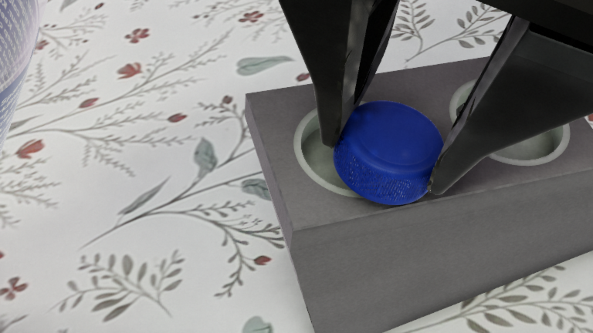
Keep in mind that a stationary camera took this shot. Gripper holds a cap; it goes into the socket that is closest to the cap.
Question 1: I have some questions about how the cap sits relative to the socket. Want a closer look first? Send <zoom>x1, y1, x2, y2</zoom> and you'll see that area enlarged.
<zoom>200, 3, 530, 333</zoom>
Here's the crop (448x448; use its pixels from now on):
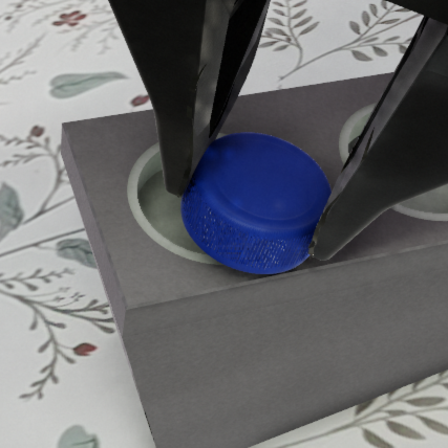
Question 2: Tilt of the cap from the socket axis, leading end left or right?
Left
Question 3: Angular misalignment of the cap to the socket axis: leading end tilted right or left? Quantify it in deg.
5° left
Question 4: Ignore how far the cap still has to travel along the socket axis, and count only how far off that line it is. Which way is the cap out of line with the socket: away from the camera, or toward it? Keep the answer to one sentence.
It is out of line toward the camera.
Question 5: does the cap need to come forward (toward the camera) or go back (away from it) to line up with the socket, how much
back, 6.8 mm
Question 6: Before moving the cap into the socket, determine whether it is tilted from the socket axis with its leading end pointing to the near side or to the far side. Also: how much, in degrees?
4° to the near side
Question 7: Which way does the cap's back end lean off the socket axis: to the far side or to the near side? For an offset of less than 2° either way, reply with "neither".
Far side
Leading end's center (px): [248, 218]
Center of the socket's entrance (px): [214, 194]
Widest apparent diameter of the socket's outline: 155 px
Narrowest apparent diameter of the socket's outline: 115 px
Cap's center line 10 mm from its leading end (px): [262, 187]
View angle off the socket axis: 42°
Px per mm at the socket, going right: 4.5
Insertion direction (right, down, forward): [-0.08, 0.62, 0.78]
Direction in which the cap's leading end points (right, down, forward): [-0.18, 0.64, 0.74]
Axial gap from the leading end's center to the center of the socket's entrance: 2.7 mm
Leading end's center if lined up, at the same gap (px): [215, 186]
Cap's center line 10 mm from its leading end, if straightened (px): [257, 188]
